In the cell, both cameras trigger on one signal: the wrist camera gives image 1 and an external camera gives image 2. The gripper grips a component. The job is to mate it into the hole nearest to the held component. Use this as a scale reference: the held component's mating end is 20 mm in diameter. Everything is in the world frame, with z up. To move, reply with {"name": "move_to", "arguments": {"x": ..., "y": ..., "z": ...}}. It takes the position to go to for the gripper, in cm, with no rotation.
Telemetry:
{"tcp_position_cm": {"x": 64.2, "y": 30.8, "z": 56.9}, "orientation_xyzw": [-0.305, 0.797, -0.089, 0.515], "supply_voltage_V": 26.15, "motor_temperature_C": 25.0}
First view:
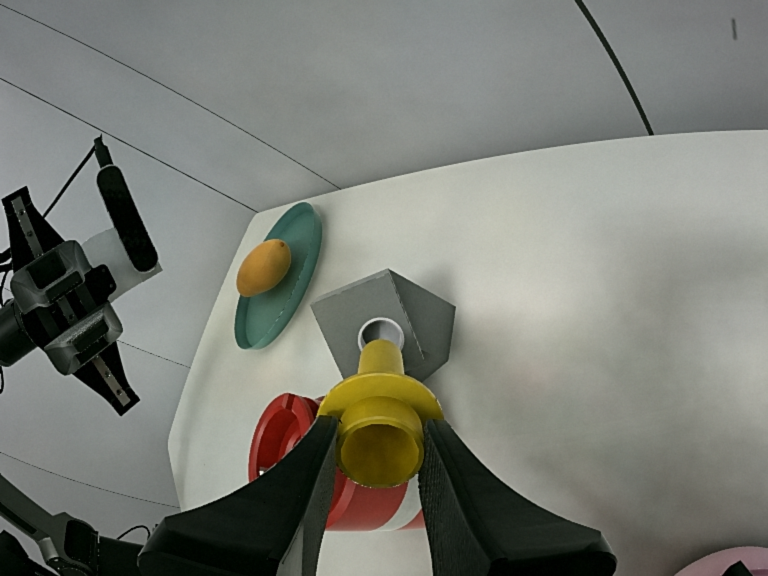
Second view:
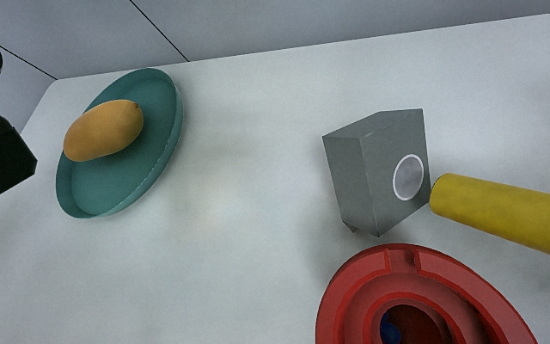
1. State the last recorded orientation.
[-0.305, 0.797, -0.089, 0.515]
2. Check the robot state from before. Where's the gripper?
{"x": 64.2, "y": 30.8, "z": 56.9}
